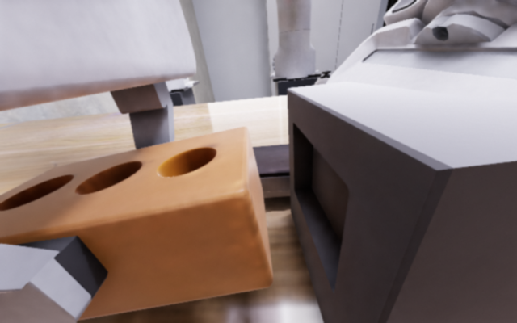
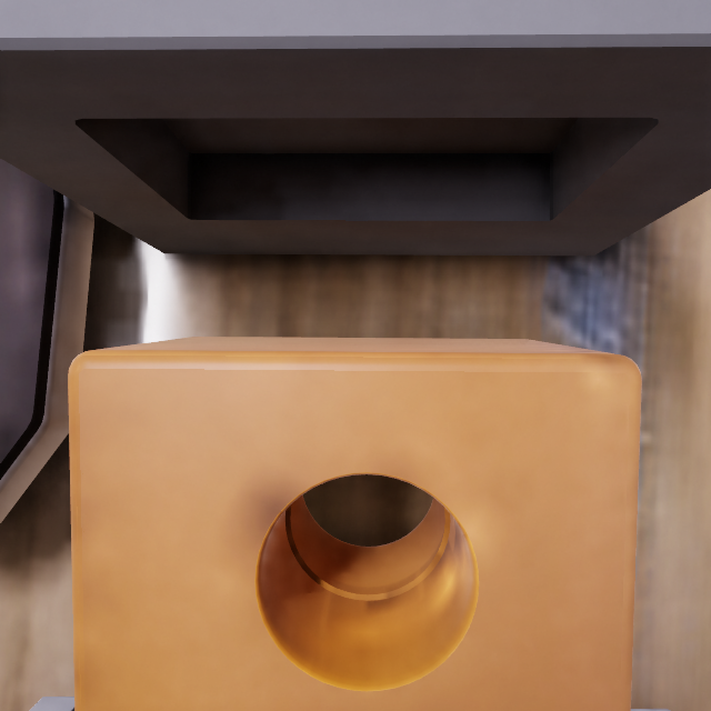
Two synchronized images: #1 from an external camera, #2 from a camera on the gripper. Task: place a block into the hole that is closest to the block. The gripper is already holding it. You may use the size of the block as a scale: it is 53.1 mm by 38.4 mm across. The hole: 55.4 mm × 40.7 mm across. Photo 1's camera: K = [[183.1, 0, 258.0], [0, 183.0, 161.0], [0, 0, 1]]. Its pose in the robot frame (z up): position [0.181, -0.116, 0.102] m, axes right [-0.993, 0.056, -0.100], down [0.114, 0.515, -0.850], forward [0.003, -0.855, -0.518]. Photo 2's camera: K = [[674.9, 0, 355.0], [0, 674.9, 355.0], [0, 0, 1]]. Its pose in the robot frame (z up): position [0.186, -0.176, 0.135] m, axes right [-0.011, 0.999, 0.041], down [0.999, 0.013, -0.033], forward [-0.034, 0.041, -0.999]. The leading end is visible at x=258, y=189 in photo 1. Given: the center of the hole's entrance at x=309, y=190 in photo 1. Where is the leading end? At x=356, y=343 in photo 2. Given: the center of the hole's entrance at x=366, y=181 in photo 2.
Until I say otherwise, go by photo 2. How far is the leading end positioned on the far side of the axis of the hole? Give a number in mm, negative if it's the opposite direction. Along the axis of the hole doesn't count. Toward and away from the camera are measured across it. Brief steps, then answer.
Photo 2: leading end at x=356, y=343, hole at x=366, y=181
Photo 1: leading end at x=258, y=189, hole at x=309, y=190
Let g be the gap along the axis, d the offset away from photo 2's camera, and s the offset to the right in photo 2
s ≈ -0.9 mm
In photo 2 it looks 18.6 mm out along the axis: 0.96 g + 0.28 d = 18.6
In photo 1 it looks -2.3 mm across the axis (down is positive): 0.78 d + 0.63 s = -2.3
Solving: g = 20.0 mm, d = -2.2 mm
Answer: -2.2

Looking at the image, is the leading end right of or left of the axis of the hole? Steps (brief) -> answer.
Leading end at x=356, y=343, hole at x=366, y=181
Gap along the axis ≈ 20.0 mm
Pushed straight in, it lands at x=358, y=176
Its miss has a component of 7.7 px left
Scale that way ≈ 8.24 px/mm
Offset = 7.7 / 8.24 = 0.9 mm
Answer: Left

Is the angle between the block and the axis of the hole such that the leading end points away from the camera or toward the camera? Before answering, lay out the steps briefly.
If it were straight, the block would be seen about 87° from end-on
It's seen about 93° from end-on
Its back end leans 93 - 87 = 6° away from the camera, so its leading end points toward the camera
Answer: Toward

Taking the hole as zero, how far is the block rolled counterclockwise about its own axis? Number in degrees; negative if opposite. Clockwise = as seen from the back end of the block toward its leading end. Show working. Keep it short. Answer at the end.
Across its leading end, its midline runs from x=136, y=341 to x=580, y=345
Matched to the hole, that would run from x=137, y=341 to x=581, y=345
So it's rolled about 1° clockwise
Answer: -1
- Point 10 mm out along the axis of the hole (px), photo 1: x=284, y=192
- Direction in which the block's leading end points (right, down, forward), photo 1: [0.98, -0.20, -0.05]
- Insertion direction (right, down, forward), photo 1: [0.99, -0.11, 0.00]
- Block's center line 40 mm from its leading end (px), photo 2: x=354, y=669
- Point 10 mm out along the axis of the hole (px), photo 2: x=365, y=262
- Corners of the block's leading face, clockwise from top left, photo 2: x=63, y=350, x=181, y=336, x=539, y=338, x=646, y=355
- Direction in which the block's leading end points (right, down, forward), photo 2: [0.01, -1.00, -0.06]
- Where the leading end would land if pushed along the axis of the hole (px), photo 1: x=308, y=184
